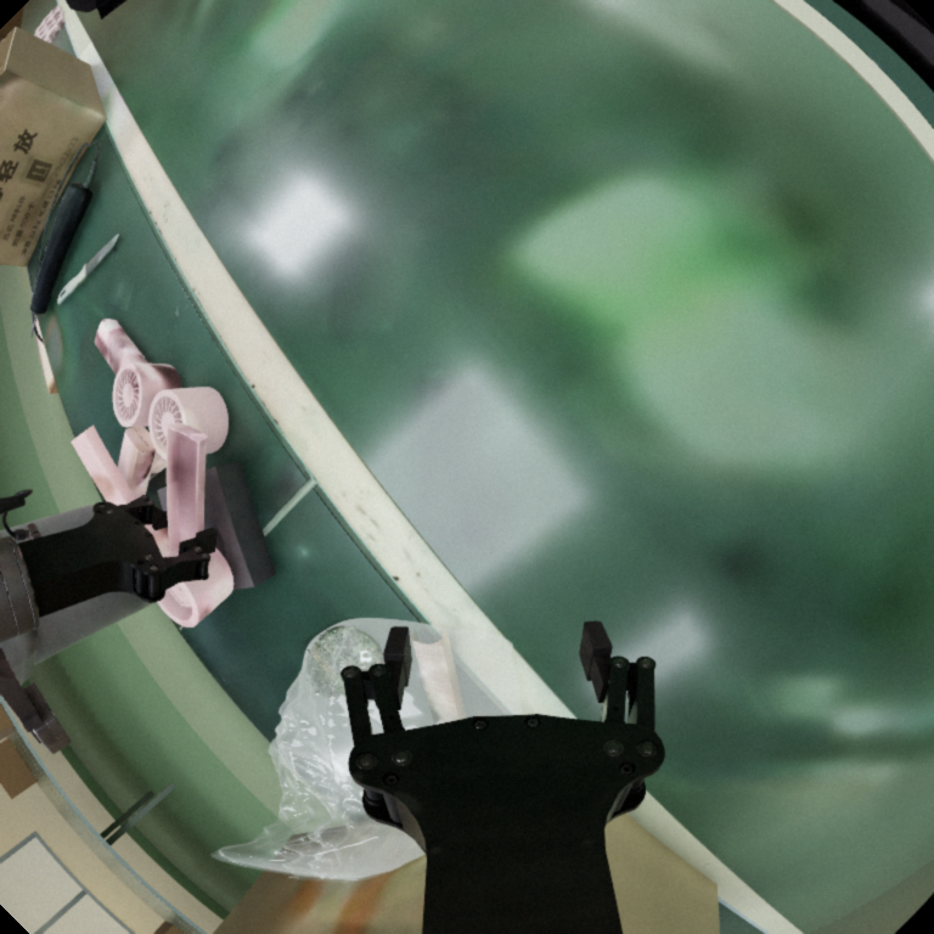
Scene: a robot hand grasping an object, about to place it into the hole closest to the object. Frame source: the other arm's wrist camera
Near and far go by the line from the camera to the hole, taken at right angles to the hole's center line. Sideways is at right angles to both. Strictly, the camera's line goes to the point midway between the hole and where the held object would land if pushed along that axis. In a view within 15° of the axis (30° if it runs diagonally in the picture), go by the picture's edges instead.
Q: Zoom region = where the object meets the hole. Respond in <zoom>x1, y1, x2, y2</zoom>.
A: <zoom>120, 450, 320, 650</zoom>
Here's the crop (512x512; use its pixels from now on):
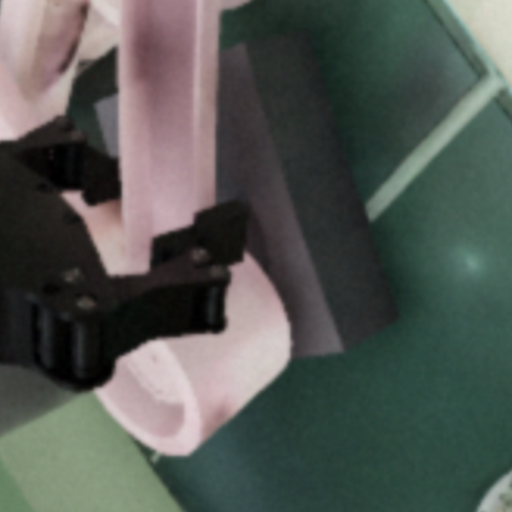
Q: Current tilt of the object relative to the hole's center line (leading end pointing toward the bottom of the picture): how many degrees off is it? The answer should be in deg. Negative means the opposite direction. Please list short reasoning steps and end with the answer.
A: Leading end at (224, 303)
30 mm back along its center line: (167, 347)
If it were straight, that would be at (162, 333)
The difference has a component of 14.9 px toward the bottom of the picture
At about 3.13 px/mm, that's 14.9 / 3.13 = 4.8 mm
Its rear end leans asin(4.8 / 30) = 9° that way, so its leading end points toward the top of the picture
Answer: -9
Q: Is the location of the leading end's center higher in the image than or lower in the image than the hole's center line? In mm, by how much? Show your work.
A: Leading end at (224, 303), hole at (207, 242)
Gap along the axis ≈ 8.3 mm
Pushed straight in, it lands at (240, 295)
Its miss has a component of 62.4 px toward the bottom of the picture
Scale that way ≈ 2.9 px/mm
Offset = 62.4 / 2.9 = 21.5 mm
Answer: Lower, 21.5 mm
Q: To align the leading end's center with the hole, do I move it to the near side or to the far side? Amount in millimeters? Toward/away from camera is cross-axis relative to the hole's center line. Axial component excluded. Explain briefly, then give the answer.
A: Leading end at (224, 303), hole at (207, 242)
Gap along the axis ≈ 8.3 mm
Pushed straight in, it lands at (240, 295)
Its miss has a component of 9.7 px to the near side
Scale that way ≈ 1.68 px/mm
Offset = 9.7 / 1.68 = 5.8 mm
Answer: Far side, 5.8 mm
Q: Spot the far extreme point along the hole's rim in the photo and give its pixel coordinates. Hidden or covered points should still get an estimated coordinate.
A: (162, 264)
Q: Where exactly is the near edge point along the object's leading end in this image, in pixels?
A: (272, 284)
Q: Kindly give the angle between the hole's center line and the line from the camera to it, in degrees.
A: 52 degrees
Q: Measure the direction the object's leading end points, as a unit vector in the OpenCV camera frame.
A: [0.21, -0.31, 0.93]
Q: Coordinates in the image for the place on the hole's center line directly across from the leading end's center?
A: (190, 249)
